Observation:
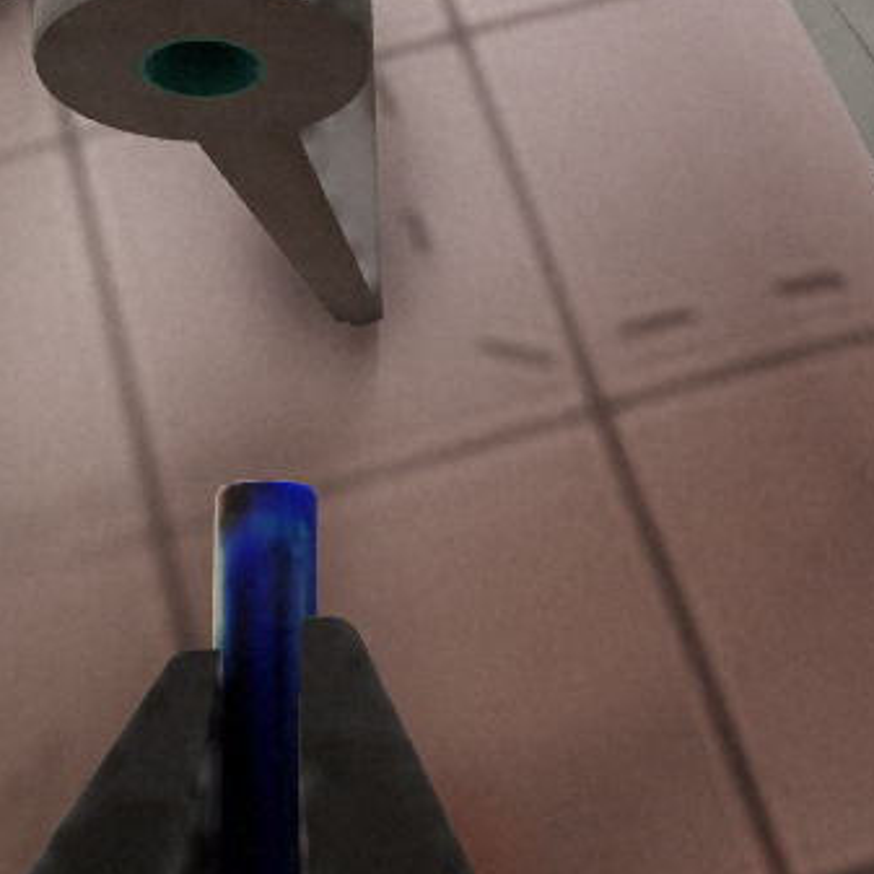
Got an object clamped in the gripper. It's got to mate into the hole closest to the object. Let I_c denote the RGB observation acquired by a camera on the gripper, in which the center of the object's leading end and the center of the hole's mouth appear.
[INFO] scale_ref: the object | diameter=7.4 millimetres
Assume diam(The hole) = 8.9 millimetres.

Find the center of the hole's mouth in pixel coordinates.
(202, 69)
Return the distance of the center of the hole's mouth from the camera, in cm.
12.3 cm
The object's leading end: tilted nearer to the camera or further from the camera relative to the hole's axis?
Nearer
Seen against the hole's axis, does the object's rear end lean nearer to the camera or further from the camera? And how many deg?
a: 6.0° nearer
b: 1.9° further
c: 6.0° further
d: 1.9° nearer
c
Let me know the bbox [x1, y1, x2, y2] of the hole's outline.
[144, 40, 261, 96]
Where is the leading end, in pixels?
(266, 485)
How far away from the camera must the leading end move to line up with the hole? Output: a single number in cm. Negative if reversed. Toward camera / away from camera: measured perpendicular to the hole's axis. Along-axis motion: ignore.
-0.72
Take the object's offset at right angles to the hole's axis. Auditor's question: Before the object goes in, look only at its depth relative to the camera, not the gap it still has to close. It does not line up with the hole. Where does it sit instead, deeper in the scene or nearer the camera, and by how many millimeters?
Deeper in the scene, 7.2 mm
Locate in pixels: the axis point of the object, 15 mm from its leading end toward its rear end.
(265, 708)
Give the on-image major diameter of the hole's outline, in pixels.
116
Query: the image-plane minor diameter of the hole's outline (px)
55
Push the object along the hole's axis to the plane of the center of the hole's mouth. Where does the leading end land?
(267, 112)
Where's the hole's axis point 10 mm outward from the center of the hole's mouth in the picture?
(199, 186)
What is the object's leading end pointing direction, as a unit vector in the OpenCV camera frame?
[0.01, -0.92, 0.38]
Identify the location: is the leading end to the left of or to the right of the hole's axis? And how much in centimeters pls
0.52 cm right
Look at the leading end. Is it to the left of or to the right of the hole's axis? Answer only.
Right
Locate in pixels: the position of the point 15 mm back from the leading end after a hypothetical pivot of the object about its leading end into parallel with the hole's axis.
(266, 706)
